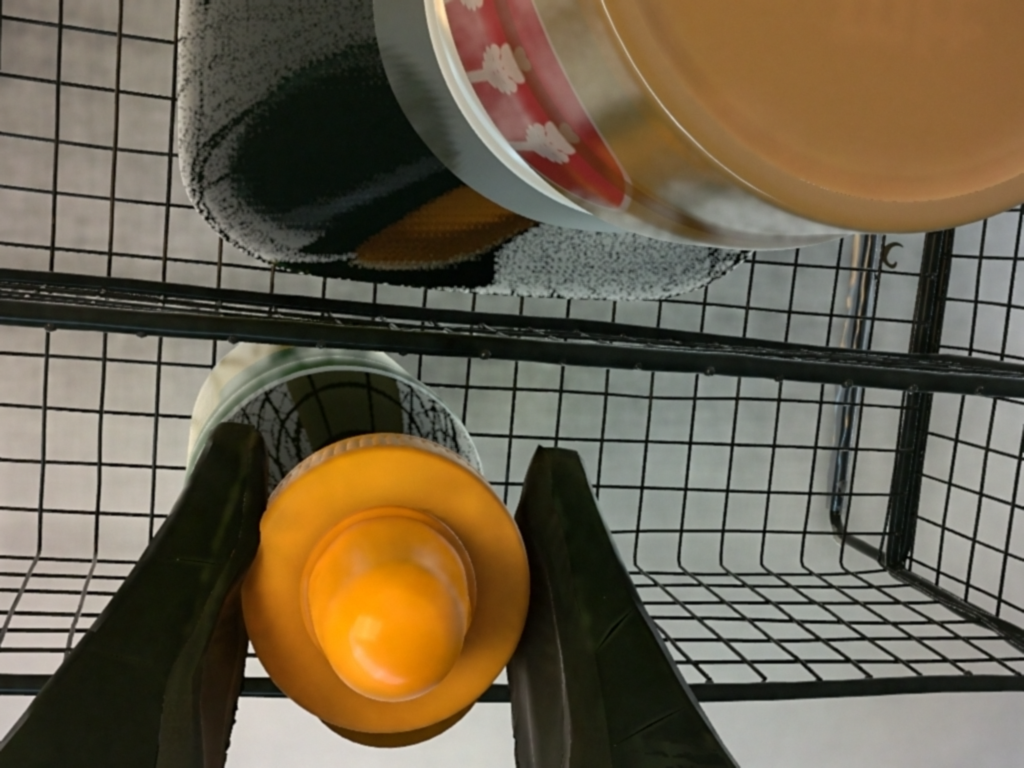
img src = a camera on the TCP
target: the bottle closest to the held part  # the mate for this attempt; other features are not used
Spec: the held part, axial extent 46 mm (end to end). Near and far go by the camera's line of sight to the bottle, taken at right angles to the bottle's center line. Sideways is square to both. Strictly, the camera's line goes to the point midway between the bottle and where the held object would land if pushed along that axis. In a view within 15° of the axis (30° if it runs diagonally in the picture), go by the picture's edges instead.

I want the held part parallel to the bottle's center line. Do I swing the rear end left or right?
Right
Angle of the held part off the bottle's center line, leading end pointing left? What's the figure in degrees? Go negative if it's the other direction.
-2
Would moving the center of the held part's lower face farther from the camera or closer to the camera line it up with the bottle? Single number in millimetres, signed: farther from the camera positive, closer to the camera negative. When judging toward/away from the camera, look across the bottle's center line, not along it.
13.4
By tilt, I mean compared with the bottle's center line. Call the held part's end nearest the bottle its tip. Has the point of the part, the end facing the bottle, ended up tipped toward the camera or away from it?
Away from it
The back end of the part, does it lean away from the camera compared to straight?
No
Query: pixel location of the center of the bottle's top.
(398, 653)
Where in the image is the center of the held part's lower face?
(384, 565)
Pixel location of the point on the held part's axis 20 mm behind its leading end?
(389, 592)
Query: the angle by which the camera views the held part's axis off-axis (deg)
8
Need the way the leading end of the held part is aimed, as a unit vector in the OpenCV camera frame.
[-0.14, 0.02, 0.99]
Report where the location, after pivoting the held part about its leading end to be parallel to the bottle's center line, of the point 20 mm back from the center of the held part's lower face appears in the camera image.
(413, 625)
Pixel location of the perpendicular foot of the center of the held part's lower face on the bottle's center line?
(405, 670)
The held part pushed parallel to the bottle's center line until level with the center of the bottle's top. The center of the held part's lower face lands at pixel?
(378, 552)
